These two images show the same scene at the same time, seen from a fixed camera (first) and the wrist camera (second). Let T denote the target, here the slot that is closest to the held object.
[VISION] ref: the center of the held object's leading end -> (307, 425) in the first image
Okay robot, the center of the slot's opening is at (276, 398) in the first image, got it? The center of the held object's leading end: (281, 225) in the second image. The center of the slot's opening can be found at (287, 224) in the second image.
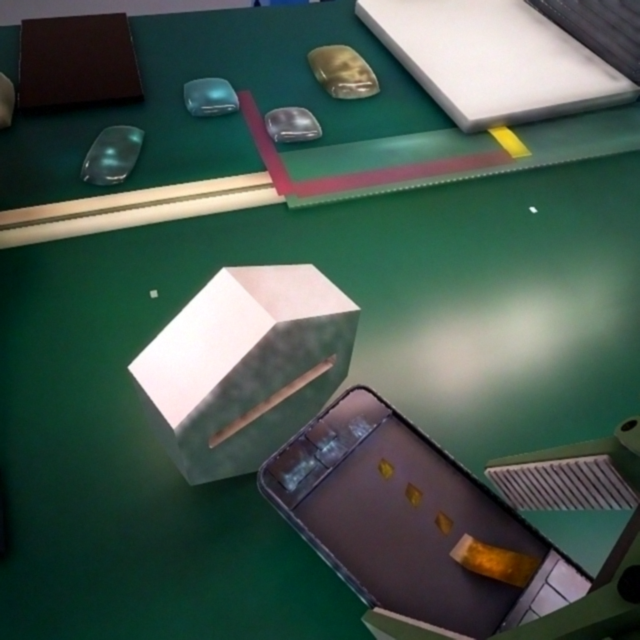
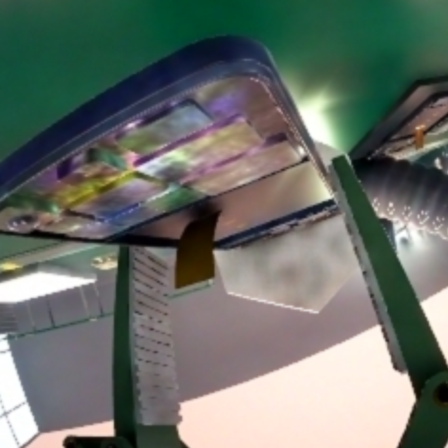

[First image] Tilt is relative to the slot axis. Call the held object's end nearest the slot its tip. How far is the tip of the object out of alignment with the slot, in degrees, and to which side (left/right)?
5 degrees, left
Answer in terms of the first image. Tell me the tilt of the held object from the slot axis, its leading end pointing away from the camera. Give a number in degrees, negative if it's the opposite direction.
-4
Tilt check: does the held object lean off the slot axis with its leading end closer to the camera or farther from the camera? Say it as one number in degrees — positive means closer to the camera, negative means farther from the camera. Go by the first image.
4
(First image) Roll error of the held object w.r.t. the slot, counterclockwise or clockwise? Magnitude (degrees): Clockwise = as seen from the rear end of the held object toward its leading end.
0°
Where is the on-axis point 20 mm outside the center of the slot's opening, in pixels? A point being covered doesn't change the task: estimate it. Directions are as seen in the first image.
(301, 427)
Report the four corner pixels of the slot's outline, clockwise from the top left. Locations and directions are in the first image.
(207, 438), (336, 352), (334, 364), (209, 449)
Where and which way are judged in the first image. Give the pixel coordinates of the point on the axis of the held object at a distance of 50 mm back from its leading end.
(386, 499)
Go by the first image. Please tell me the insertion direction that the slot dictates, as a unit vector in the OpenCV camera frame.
[-0.64, -0.63, 0.44]
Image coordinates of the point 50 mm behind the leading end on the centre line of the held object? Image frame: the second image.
(256, 217)
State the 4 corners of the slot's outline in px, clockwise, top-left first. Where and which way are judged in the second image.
(228, 235), (341, 195), (347, 211), (233, 251)
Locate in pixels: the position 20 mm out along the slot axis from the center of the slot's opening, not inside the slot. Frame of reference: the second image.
(283, 221)
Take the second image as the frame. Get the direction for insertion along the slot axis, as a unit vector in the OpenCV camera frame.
[0.12, 0.19, 0.97]
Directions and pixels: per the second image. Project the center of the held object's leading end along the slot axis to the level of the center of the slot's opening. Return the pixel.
(285, 228)
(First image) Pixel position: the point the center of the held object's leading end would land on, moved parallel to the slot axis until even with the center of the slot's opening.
(279, 394)
